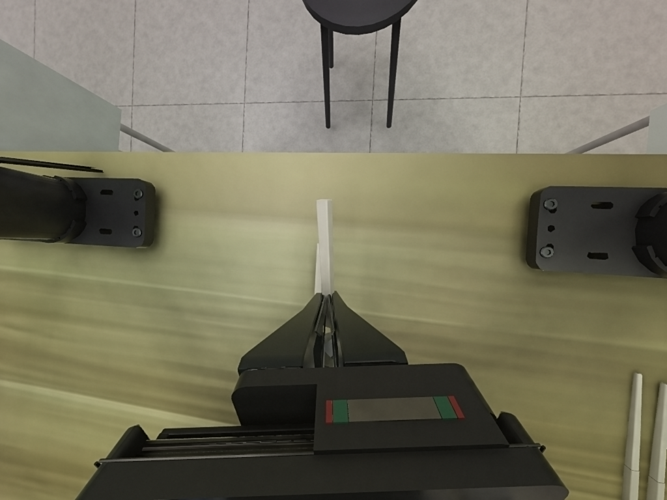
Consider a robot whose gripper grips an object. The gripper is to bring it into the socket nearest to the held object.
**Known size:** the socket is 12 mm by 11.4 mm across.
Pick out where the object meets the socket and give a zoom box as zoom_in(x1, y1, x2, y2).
zoom_in(280, 300, 380, 400)
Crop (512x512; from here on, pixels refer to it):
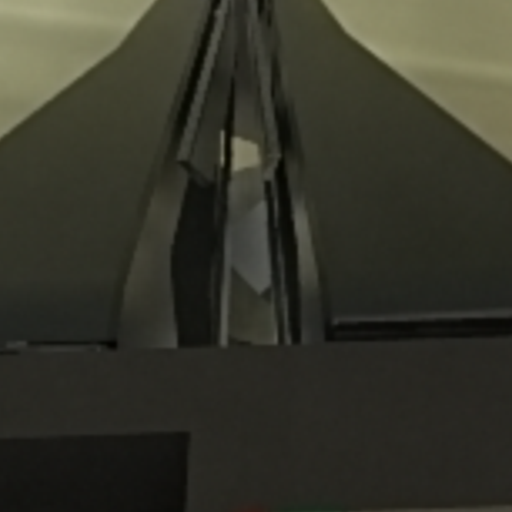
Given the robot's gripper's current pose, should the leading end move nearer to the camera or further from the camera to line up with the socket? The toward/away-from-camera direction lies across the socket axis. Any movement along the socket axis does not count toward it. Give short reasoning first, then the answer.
Leading end at (254, 129), socket at (273, 247)
Gap along the axis ≈ 10.5 mm
Pushed straight in, it lands at (256, 176)
Its miss has a component of 72.2 px further from the camera
Scale that way ≈ 6.69 px/mm
Offset = 72.2 / 6.69 = 10.8 mm
Answer: Nearer
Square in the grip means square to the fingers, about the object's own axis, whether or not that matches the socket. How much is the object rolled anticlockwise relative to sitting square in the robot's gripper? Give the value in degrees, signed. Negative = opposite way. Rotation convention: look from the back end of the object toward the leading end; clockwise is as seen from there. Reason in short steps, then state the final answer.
Across its leading end, its midline runs from (234, 122) to (275, 135)
Square in the fingers, that would run from (231, 129) to (277, 128)
So it's rolled about 28° clockwise
Answer: -28
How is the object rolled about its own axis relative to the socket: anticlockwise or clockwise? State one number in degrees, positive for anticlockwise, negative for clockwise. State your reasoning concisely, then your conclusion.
Across its leading end, its midline runs from (234, 122) to (275, 135)
Matched to the socket, that would run from (239, 118) to (270, 140)
So it's rolled about 19° anticlockwise
Answer: 19
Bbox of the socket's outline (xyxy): [211, 191, 335, 309]
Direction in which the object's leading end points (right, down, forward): [0.03, 0.94, 0.33]
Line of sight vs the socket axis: 31°
